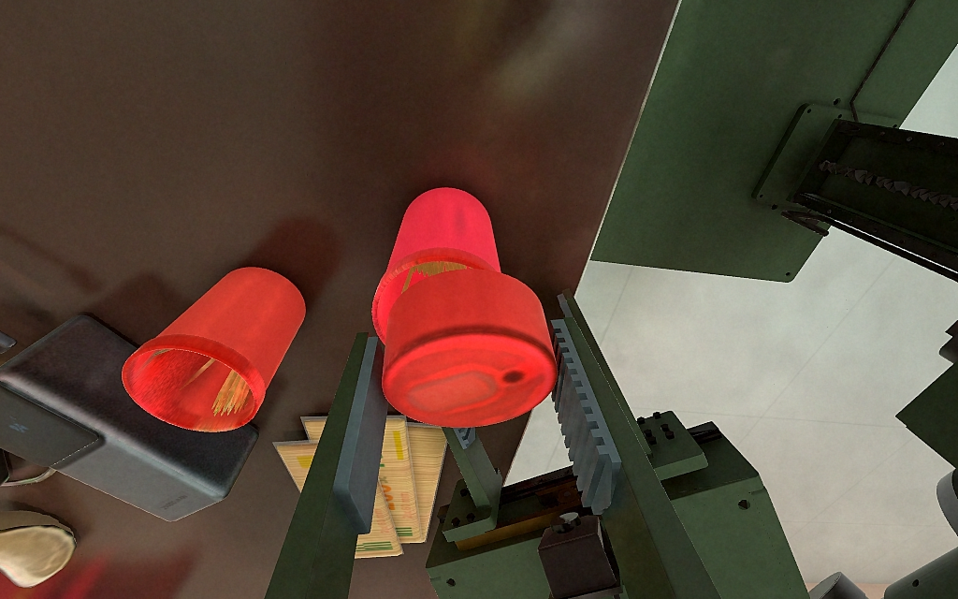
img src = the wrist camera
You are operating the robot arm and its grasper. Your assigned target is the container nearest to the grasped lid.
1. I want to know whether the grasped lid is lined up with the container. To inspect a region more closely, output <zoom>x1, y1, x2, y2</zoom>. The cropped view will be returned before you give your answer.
<zoom>270, 130, 630, 490</zoom>
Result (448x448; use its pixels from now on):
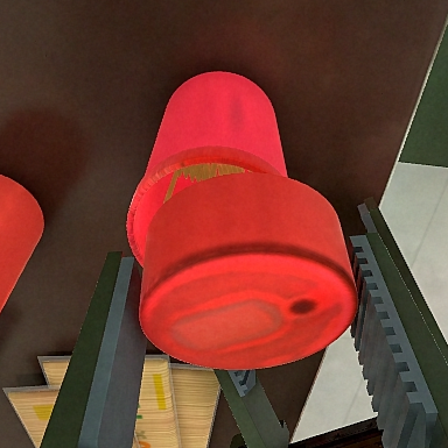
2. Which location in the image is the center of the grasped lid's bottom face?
(245, 246)
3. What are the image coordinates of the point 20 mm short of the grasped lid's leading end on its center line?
(250, 310)
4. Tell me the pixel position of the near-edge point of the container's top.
(213, 157)
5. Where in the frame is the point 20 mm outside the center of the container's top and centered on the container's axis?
(212, 284)
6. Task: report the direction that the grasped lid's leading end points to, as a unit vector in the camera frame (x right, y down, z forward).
[-0.08, -0.70, 0.70]
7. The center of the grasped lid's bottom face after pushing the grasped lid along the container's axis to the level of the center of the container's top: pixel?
(244, 233)
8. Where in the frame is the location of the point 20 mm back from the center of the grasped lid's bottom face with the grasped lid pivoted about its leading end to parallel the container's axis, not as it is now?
(247, 299)
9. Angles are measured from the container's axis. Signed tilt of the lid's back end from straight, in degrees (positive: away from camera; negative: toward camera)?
+12°
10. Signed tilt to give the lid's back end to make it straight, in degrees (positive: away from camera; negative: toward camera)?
-12°
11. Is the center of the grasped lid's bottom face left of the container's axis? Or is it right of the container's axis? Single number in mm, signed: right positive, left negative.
8
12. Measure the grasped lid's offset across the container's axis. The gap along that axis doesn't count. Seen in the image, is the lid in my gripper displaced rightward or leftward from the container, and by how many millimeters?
Rightward, 8 mm
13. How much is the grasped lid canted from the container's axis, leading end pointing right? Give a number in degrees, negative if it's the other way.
-2
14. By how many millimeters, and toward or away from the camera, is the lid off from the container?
1 mm toward the camera.
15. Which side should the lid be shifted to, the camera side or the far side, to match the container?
The far side, 1 mm.
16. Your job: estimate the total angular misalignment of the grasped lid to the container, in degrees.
12°
